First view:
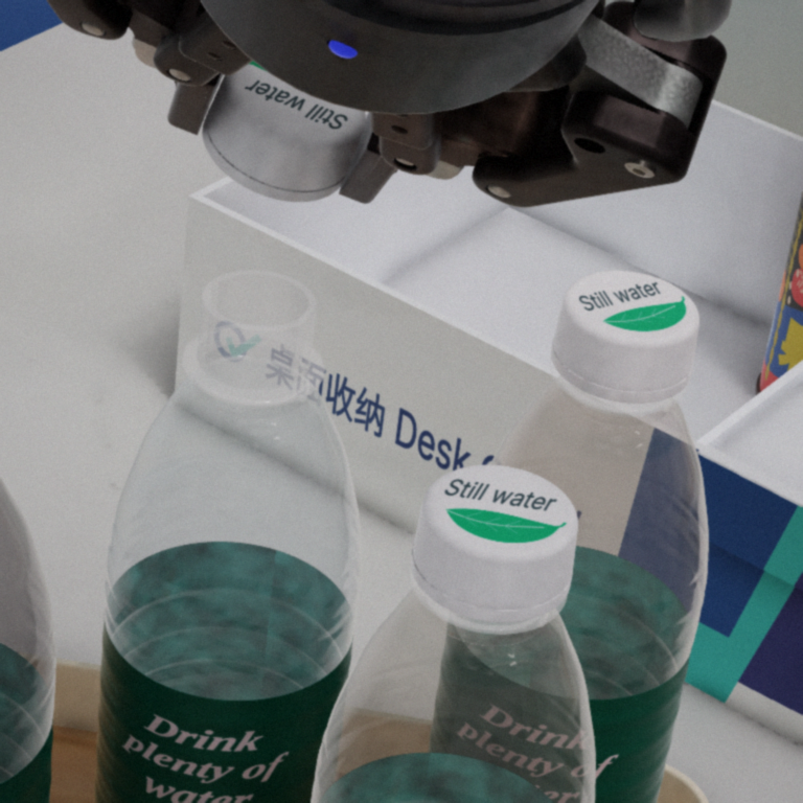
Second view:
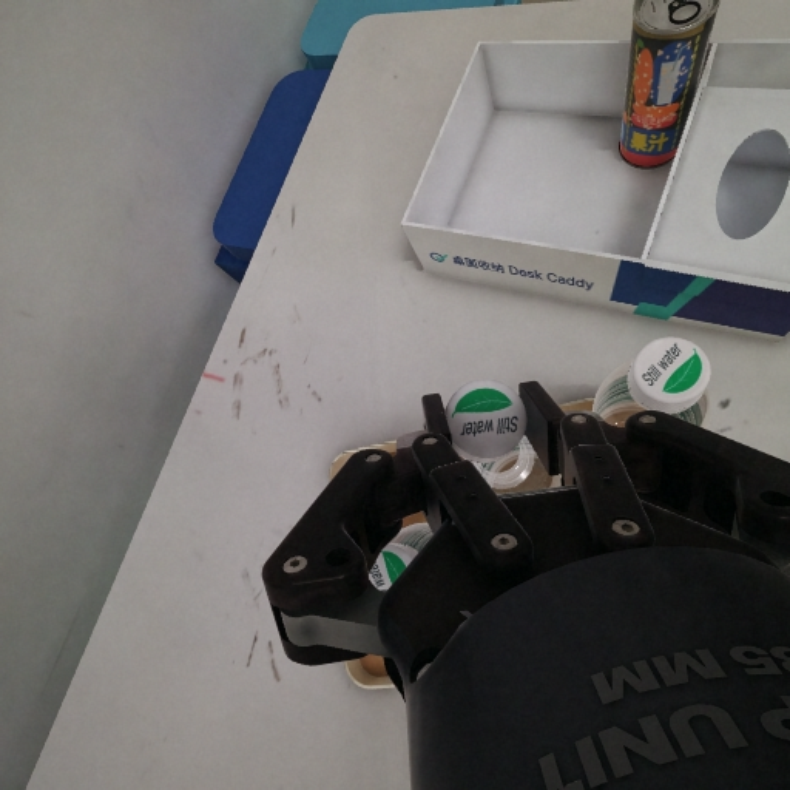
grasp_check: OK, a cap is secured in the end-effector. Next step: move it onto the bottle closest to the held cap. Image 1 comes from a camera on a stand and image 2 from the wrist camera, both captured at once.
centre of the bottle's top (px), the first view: (259, 299)
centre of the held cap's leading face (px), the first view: (274, 150)
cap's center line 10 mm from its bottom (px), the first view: (288, 115)
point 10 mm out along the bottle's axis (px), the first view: (262, 260)
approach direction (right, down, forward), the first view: [-0.11, 0.82, 0.56]
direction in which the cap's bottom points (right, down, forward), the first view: [-0.34, 0.68, 0.65]
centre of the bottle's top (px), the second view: (496, 450)
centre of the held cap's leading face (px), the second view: (481, 423)
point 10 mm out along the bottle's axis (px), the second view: (493, 445)
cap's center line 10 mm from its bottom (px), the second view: (484, 419)
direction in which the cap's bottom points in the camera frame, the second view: [0.06, 0.21, 0.98]
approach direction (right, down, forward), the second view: [0.32, 0.29, 0.90]
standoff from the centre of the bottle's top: 35.0 mm
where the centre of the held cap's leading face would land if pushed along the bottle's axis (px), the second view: (494, 441)
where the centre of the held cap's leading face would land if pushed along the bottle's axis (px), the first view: (261, 289)
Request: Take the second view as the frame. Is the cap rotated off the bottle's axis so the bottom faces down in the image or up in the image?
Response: up
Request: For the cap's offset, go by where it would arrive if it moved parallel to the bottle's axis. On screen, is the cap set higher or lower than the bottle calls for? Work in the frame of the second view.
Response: higher
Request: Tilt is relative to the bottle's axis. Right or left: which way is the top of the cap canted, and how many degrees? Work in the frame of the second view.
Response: Right, 15 degrees
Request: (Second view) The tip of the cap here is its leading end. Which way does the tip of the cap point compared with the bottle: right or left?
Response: Left
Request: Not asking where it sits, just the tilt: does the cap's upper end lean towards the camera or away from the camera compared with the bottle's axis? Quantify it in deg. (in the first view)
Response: 9° towards
